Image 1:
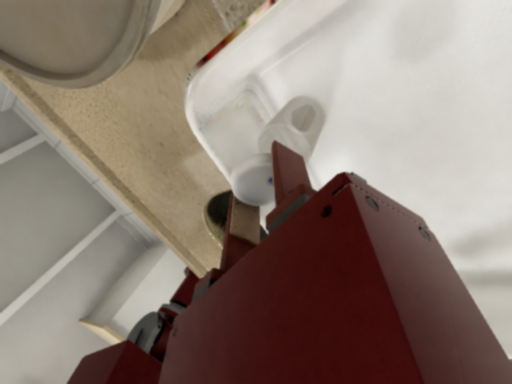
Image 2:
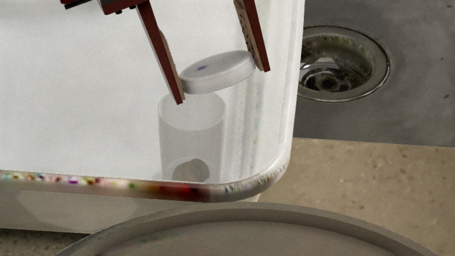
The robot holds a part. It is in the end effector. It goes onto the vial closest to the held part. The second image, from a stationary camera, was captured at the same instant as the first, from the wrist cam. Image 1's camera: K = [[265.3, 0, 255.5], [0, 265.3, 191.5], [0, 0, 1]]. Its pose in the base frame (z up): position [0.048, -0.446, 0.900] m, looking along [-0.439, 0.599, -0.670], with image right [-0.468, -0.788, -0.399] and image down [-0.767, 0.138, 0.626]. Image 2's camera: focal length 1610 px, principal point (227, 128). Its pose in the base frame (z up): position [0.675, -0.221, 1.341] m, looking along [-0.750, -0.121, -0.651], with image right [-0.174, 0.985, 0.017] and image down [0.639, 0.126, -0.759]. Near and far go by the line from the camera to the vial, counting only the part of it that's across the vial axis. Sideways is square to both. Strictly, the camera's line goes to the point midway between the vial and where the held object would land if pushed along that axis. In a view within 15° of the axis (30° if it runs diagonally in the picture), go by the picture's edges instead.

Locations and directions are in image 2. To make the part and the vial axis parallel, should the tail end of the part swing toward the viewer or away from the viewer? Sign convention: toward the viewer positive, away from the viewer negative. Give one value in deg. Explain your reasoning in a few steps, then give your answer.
Leading end at (219, 79)
10 mm back along its center line: (214, 62)
If it were straight, that would be at (219, 65)
The difference has a component of 4.0 px away from the viewer
At about 1.1 px/mm, that's 4.0 / 1.1 = 3.6 mm
Its tail end leans asin(3.6 / 10) = 21° that way, so its leading end points toward the viewer
Final answer: +21
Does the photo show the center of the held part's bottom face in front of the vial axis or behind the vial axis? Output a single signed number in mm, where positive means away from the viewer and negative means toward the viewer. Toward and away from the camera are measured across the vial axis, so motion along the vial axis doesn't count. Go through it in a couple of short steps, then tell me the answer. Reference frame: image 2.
Image 2: leading end at (219, 79), vial at (192, 108)
Image 1: leading end at (262, 177), vial at (282, 150)
Let g be the gap along the axis, d the offset away from image 2's camera, and s the offset to the right in image 2
s ≈ 15.5 mm
In image 2 it looks 16.6 mm out along the axis: 0.77 g + 0.64 d - 0.01 s = 16.6
In image 1 it looks -2.0 mm across the axis (right is positive): 0.9 d - 0.44 s = -2.0
Solving: g = 17.3 mm, d = 5.4 mm
Final answer: +5.4
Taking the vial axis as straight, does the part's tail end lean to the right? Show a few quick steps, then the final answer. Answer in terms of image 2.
Leading end at (219, 79)
10 mm back along its center line: (214, 62)
If it were straight, that would be at (219, 65)
The difference has a component of 5.6 px to the left
At about 1.77 px/mm, that's 5.6 / 1.77 = 3.2 mm
Its tail end leans asin(3.2 / 10) = 19° that way, so its leading end points to the right
Final answer: No
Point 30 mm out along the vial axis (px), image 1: (266, 174)
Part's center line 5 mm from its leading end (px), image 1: (262, 182)
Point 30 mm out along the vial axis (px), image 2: (192, 67)
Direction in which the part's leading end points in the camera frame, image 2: [0.30, 0.90, 0.30]
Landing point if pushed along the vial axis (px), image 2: (219, 102)
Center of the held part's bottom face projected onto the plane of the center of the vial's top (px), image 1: (270, 163)
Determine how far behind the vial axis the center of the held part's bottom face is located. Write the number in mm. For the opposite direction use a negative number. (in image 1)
+16.2
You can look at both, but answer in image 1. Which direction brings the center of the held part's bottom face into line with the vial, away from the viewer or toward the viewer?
Toward
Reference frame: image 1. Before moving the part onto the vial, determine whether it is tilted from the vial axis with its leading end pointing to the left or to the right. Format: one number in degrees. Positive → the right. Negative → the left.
-27
